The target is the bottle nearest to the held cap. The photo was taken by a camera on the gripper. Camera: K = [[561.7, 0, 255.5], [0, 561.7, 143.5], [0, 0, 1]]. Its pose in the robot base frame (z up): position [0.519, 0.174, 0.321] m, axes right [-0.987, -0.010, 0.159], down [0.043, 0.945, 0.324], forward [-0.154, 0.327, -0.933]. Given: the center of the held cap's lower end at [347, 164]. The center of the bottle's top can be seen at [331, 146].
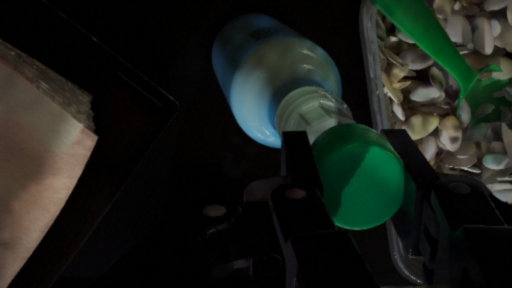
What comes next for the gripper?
Swing the held cap's tail end 7° to the right and 2° toward the bottom of the picture, pivoting on its leading end. Then slide it straight on.
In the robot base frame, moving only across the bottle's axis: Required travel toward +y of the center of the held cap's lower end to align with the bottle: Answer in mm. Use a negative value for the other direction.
-1.3
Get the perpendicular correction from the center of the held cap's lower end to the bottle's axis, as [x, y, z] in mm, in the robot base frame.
[1.2, -1.3, 0.0]
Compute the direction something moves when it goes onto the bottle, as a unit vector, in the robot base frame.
[0.00, 0.00, -1.00]
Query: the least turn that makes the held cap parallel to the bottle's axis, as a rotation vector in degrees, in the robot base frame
[-2, -7, 0]
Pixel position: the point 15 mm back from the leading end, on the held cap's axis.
[358, 182]
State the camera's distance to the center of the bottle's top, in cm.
17.6 cm
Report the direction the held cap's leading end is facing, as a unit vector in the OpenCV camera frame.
[-0.03, -0.29, 0.96]
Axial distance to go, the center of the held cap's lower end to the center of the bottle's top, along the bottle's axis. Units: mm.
12.6 mm
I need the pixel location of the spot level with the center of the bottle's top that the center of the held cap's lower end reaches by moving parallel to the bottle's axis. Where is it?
[335, 149]
